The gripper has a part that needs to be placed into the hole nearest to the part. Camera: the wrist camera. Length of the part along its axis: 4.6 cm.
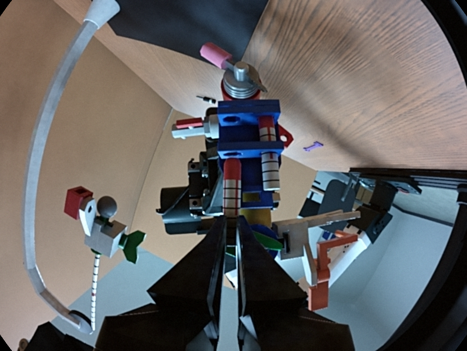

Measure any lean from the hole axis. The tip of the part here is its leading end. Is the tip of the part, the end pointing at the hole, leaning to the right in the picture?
Yes
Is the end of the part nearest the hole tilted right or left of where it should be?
right
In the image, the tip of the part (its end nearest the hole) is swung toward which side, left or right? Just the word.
right
